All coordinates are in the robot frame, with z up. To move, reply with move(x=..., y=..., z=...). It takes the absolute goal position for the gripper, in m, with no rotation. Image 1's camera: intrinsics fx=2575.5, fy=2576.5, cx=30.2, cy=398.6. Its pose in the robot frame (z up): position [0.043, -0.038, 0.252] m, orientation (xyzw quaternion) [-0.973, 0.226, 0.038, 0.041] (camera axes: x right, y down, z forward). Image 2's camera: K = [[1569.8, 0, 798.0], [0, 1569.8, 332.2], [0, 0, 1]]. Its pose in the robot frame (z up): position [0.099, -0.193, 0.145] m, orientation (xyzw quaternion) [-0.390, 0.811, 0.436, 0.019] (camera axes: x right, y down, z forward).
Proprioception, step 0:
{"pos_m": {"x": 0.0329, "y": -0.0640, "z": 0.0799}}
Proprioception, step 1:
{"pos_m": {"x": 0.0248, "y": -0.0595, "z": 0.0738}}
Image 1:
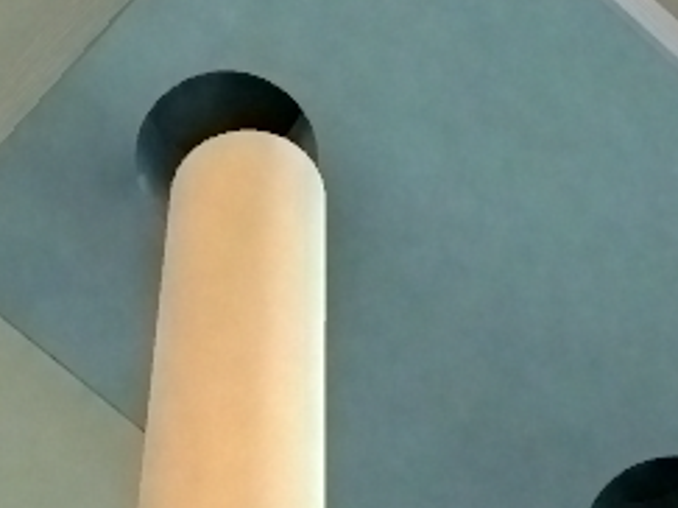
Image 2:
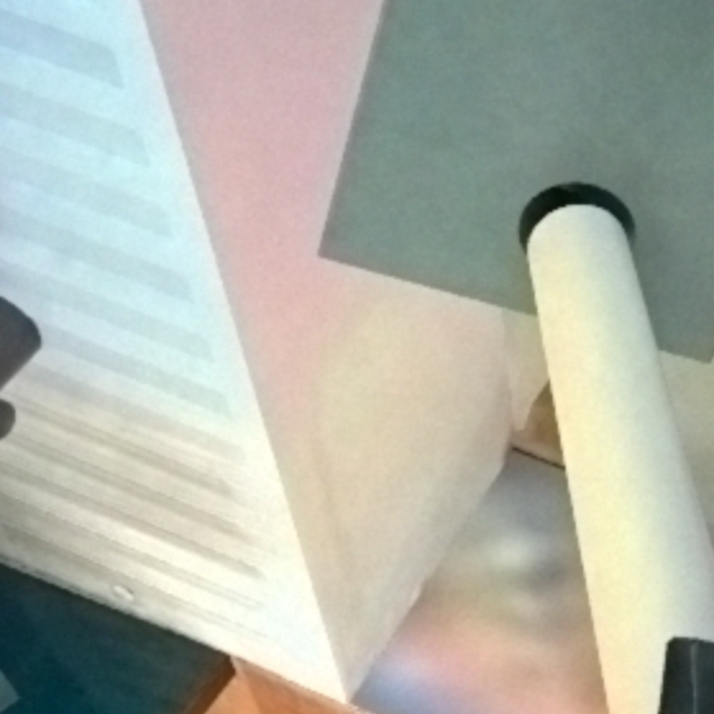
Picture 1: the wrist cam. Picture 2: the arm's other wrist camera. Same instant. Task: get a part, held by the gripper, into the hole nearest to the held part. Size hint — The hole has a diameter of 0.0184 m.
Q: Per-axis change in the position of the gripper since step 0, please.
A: {"x": -0.0081, "y": 0.0045, "z": -0.0061}
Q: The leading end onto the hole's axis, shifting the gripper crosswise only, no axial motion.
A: move(x=0.0235, y=-0.0575, z=0.0745)
